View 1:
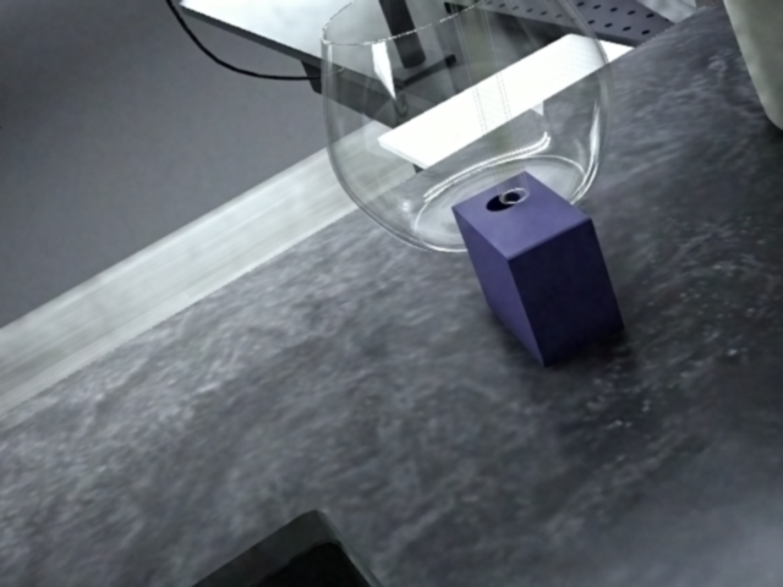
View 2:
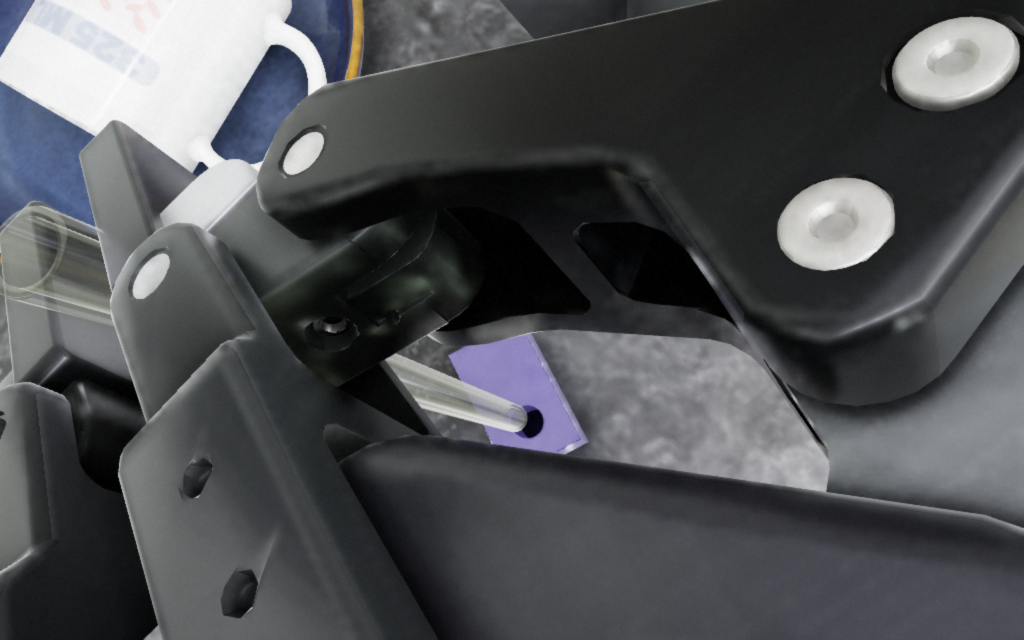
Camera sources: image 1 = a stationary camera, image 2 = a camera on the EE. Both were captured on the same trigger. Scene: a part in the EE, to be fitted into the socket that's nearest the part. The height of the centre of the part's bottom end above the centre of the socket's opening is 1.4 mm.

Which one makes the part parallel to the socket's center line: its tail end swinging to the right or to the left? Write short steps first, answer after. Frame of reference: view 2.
Leading end at [514, 418]
50 mm back along its center line: [474, 404]
If it were straight, that would be at [487, 409]
The difference has a component of 13.6 px to the left
At about 3.23 px/mm, that's 13.6 / 3.23 = 4.2 mm
Its tail end leans asin(4.2 / 50) = 5° that way, so its leading end points to the right
Final answer: Right

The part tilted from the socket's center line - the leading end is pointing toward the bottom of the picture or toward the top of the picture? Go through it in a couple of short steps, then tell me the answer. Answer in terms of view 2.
Leading end at [514, 418]
50 mm back along its center line: [474, 404]
If it were straight, that would be at [487, 409]
The difference has a component of 4.8 px toward the top of the picture
At about 3.31 px/mm, that's 4.8 / 3.31 = 1.5 mm
Its tail end leans asin(1.5 / 50) = 2° that way, so its leading end points toward the bottom of the picture
Final answer: Down

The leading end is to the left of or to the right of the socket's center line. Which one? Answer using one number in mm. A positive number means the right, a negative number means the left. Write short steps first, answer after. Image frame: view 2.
Leading end at [514, 418], socket at [527, 421]
Gap along the axis ≈ 1.4 mm
Pushed straight in, it lands at [514, 418]
Its miss has a component of 12.6 px to the left
Scale that way ≈ 2.68 px/mm
Offset = 12.6 / 2.68 = 4.7 mm
Final answer: -4.7
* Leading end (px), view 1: [514, 196]
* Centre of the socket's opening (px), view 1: [502, 201]
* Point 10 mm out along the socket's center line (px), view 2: [523, 420]
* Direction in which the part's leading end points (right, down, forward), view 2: [0.24, 0.21, 0.95]
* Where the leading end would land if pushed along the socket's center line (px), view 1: [515, 200]
